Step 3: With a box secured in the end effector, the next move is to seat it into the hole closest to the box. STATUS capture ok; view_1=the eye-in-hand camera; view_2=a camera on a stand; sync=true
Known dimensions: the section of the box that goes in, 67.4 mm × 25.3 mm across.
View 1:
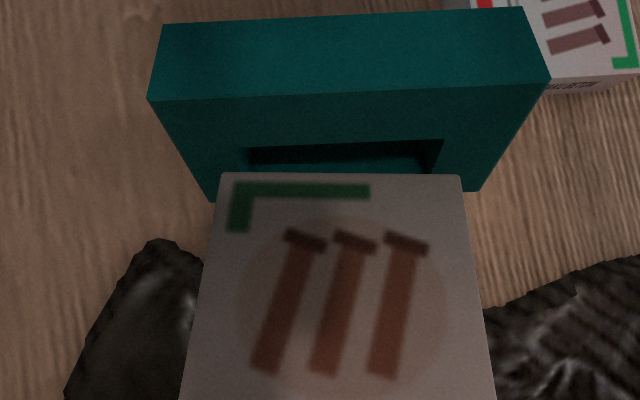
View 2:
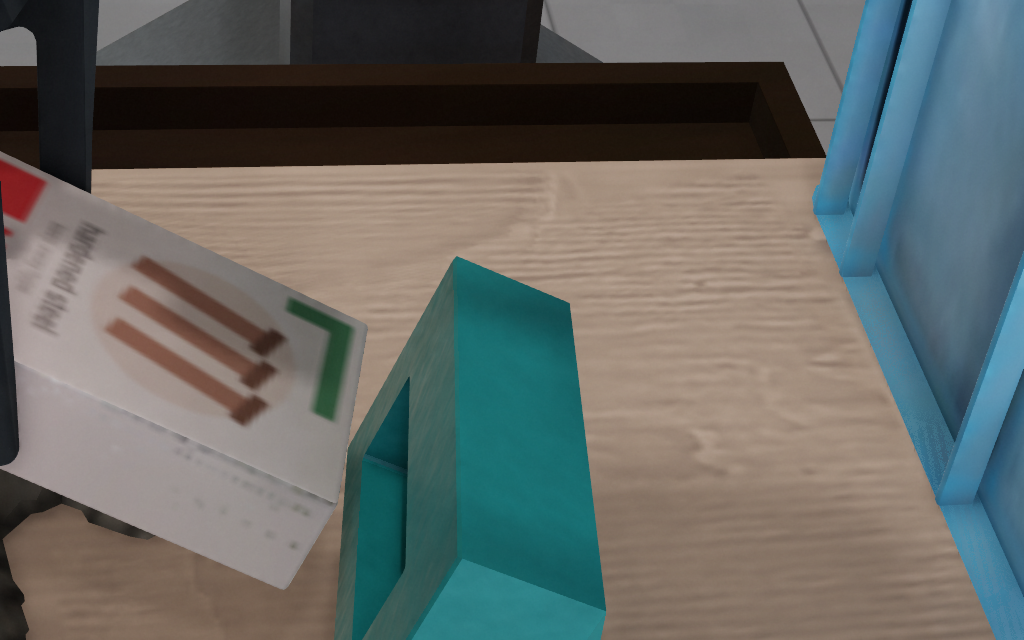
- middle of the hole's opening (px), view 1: (337, 165)
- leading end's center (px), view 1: (338, 193)
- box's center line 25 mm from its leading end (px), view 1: (337, 272)
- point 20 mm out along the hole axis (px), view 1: (340, 217)
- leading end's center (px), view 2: (330, 450)
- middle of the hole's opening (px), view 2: (382, 508)
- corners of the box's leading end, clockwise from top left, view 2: (370, 323), (339, 504), (285, 594), (323, 405)
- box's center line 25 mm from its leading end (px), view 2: (221, 402)
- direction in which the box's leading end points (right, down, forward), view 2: [0.88, 0.41, 0.22]
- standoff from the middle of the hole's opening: 16 mm
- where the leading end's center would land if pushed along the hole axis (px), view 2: (399, 476)
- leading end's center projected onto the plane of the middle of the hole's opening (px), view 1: (335, 150)
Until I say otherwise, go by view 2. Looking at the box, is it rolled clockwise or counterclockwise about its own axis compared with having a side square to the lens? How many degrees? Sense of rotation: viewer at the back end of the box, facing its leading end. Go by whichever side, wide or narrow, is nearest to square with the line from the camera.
35° clockwise
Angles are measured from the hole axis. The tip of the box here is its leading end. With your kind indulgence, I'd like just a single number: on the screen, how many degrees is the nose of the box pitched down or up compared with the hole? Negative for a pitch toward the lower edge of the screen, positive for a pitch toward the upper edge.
-3°
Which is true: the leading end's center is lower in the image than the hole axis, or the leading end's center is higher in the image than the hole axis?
higher
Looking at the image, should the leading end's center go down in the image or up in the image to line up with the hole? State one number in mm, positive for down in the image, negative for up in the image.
8
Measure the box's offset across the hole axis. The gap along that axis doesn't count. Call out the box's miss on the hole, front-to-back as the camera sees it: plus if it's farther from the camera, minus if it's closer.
-5 mm
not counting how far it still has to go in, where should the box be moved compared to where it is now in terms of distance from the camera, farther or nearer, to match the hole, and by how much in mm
farther, 5 mm
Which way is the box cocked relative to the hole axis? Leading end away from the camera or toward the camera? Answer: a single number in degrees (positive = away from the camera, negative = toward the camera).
-2
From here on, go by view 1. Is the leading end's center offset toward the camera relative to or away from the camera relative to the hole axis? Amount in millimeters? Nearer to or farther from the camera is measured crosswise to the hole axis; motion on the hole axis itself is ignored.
9 mm toward
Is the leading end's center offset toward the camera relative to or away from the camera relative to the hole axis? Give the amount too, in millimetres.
9 mm toward
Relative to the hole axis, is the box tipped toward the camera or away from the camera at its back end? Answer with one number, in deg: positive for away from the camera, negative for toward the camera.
-1
